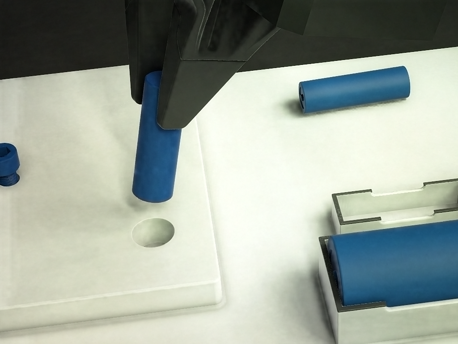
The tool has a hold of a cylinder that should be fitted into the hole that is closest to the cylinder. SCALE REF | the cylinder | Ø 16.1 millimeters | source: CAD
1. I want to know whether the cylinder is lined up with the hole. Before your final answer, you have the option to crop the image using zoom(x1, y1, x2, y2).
zoom(60, 90, 260, 290)
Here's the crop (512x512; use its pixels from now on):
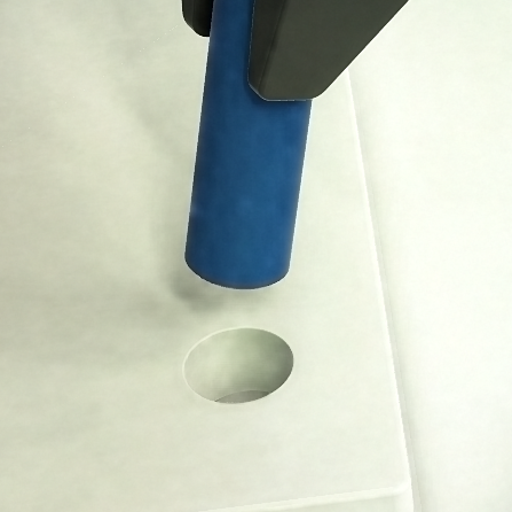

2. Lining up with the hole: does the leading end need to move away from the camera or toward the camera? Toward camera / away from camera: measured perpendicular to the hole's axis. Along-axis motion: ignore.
toward

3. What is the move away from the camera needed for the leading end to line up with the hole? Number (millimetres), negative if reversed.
-7.7

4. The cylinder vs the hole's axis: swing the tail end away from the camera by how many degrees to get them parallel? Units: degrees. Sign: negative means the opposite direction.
-9
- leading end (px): [236, 263]
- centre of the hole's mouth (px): [238, 364]
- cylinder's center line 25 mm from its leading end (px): [254, 119]
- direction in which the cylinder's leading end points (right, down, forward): [-0.14, 0.86, 0.49]
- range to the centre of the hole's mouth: 43.7 cm
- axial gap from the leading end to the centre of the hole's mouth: 13.7 mm
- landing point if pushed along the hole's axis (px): [246, 329]
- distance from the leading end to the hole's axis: 8.0 mm
